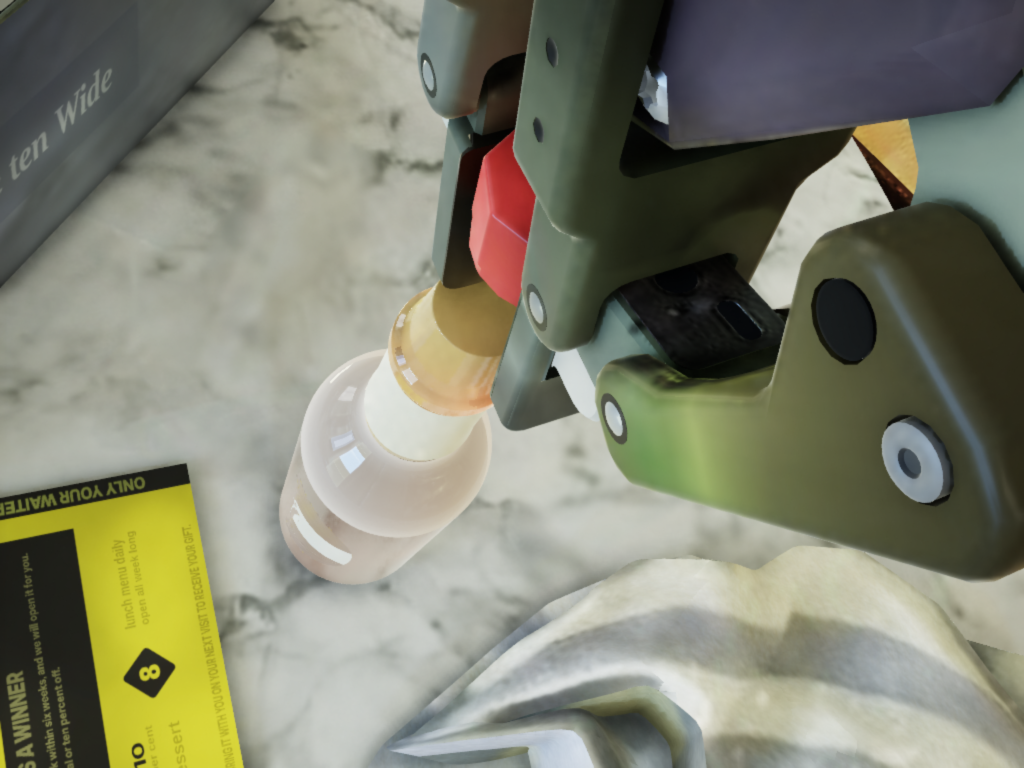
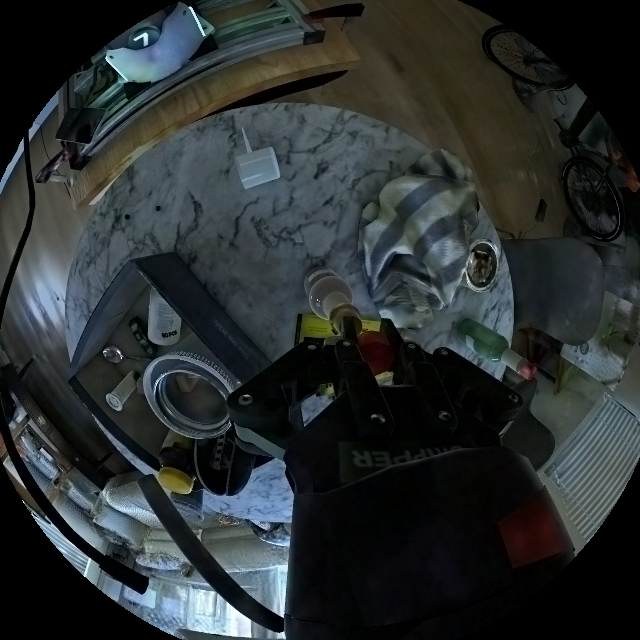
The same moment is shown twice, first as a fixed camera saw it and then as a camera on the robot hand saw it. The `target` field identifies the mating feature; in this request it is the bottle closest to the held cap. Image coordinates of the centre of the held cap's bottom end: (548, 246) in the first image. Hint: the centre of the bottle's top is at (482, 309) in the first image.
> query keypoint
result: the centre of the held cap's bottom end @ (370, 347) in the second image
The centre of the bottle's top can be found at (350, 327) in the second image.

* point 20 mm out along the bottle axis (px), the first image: (513, 259)
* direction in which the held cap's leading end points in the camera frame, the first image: [-0.18, 0.43, 0.88]
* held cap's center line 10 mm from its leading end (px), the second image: (373, 355)
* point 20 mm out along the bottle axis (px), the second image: (358, 338)
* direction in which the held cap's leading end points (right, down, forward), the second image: [0.01, -0.38, 0.92]
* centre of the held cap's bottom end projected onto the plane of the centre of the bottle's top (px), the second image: (356, 327)
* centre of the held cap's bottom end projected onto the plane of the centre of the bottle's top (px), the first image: (489, 332)
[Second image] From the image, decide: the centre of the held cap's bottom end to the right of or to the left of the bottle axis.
right
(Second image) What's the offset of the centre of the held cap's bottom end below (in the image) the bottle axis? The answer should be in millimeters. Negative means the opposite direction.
0
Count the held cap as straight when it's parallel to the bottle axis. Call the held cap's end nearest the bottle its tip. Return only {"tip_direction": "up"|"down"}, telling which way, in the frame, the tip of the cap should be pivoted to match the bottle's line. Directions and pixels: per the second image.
{"tip_direction": "down"}
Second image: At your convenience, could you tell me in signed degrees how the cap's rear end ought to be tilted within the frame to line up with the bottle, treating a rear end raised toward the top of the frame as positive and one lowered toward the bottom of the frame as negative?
+3°
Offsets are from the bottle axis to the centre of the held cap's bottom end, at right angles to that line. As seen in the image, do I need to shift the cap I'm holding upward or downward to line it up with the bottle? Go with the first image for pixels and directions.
upward
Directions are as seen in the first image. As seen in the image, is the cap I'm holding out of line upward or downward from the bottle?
downward
